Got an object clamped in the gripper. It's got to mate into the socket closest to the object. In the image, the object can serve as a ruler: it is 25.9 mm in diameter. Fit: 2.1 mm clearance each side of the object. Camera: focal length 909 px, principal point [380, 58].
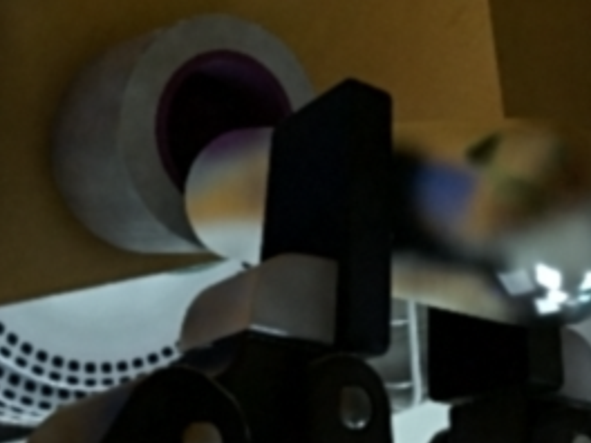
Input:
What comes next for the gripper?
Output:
Tilt the object's rear end 4 degrees toward the top of the picture and 8 degrees away from the viewer, pivoting on its leading end. Shift the object 13.3 mm toward the top of the picture and 5.1 mm away from the viewer. Then guide it straight in.
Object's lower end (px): [243, 193]
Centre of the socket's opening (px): [229, 130]
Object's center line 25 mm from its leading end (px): [305, 199]
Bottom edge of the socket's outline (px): [238, 201]
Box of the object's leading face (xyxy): [182, 129, 298, 258]
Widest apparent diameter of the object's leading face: 130 px
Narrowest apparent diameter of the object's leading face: 115 px
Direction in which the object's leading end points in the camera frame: [-0.57, 0.08, 0.82]

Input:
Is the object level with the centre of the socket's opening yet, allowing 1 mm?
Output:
No
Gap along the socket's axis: 10.1 mm
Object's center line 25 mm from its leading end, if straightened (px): [319, 187]
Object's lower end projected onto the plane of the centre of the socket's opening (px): [216, 195]
